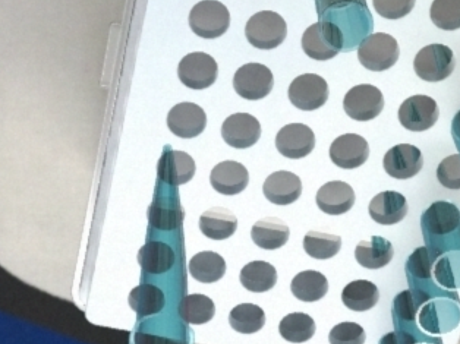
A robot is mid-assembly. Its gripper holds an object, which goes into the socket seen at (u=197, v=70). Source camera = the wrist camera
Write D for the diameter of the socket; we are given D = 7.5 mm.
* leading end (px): (167, 147)
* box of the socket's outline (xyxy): [177, 52, 217, 88]
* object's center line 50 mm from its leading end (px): (162, 329)
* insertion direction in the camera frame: [0.05, -0.46, 0.89]
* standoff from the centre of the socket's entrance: 32.3 mm
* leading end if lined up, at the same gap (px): (194, 150)
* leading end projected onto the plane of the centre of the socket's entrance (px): (174, 68)
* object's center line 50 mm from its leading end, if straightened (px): (152, 324)
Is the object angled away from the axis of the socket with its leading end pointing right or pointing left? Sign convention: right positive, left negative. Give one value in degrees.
-1.4
